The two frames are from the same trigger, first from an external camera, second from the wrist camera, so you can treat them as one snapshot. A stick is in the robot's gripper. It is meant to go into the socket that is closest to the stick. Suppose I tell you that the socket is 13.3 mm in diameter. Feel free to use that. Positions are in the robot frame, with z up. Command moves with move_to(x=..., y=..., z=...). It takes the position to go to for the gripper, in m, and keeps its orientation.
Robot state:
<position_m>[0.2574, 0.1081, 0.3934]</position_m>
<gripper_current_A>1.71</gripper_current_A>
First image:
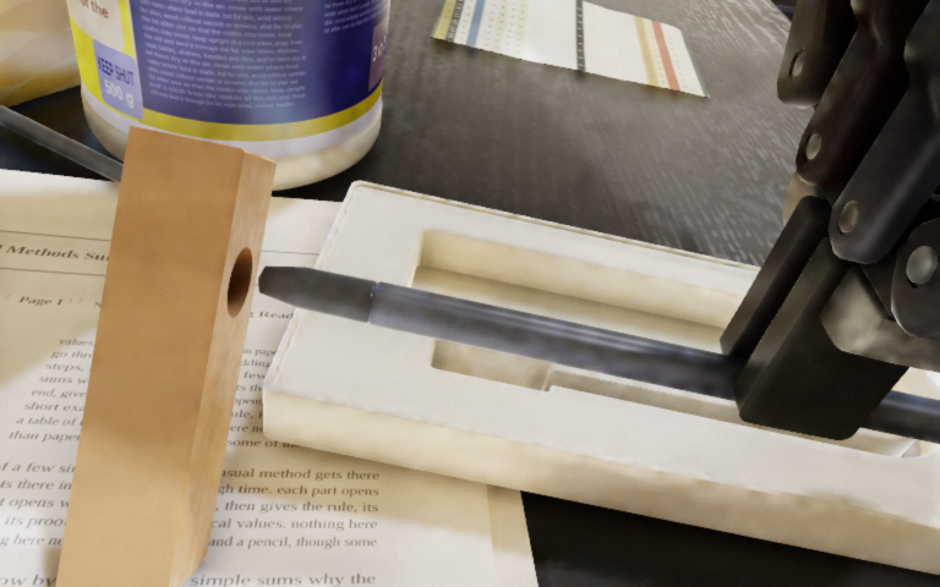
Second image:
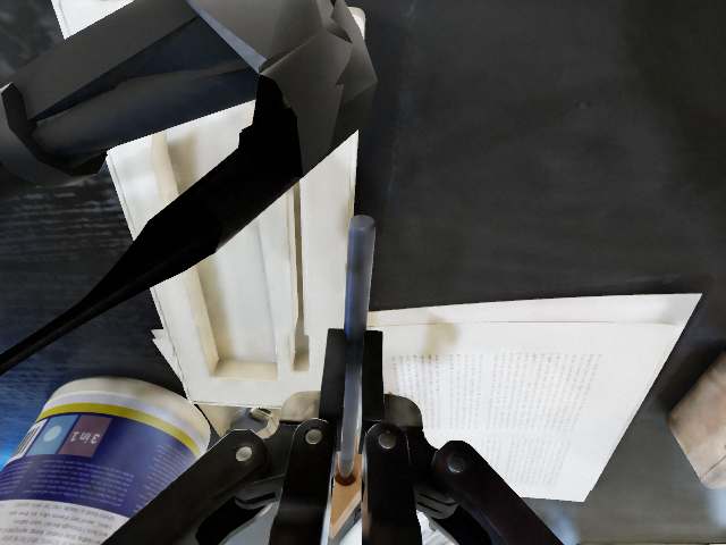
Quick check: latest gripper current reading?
1.71 A
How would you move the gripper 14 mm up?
move_to(x=0.2574, y=0.1081, z=0.4074)
